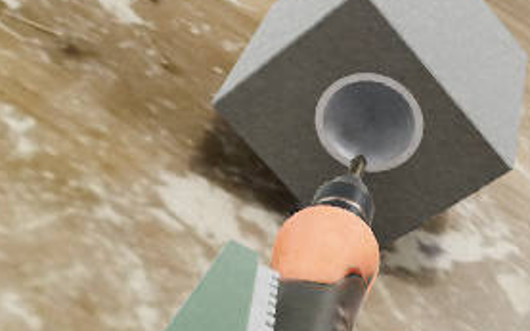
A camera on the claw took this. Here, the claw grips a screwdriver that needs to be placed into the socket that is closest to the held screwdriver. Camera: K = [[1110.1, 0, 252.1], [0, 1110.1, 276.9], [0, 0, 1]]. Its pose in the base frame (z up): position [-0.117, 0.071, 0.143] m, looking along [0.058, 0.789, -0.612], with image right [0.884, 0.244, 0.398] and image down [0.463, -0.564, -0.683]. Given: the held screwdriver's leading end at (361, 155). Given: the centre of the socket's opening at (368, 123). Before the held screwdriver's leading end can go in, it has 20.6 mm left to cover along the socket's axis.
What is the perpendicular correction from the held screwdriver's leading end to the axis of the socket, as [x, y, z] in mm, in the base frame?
[0.0, 0.0, -4.2]
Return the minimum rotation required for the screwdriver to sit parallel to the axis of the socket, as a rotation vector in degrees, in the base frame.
[-1, 0, 0]
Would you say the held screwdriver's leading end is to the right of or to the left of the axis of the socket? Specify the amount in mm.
0.8 mm right
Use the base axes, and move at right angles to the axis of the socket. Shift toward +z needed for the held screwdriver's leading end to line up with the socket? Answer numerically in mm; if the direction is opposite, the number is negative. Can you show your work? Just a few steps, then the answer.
Move to the right ≈ -0.8 mm, along [0.98, 0.00, 0.18]
Move further from the camera ≈ 4.1 mm, along [0.18, 0.00, -0.98]
z: -0.8 × 0.18 + 4.1 × -0.98 = -4.2 mm
=> -4.2
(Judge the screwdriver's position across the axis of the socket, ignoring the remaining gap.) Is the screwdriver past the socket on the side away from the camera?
No
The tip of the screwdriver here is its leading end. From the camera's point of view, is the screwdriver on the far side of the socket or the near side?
The near side
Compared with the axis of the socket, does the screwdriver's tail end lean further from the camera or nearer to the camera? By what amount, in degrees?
1 degree further
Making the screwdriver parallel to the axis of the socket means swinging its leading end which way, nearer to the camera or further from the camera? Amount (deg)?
1 degree further
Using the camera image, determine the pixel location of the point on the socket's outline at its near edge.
(382, 83)
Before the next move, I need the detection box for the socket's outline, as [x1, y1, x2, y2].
[322, 80, 415, 164]
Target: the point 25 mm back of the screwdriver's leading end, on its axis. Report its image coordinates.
(336, 226)
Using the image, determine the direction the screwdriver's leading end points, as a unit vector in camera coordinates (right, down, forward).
[0.25, -0.58, 0.78]
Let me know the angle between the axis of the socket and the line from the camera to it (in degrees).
28
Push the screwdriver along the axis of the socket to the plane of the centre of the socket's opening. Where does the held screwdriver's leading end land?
(378, 108)
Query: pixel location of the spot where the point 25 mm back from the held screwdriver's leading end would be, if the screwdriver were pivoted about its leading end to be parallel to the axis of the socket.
(337, 224)
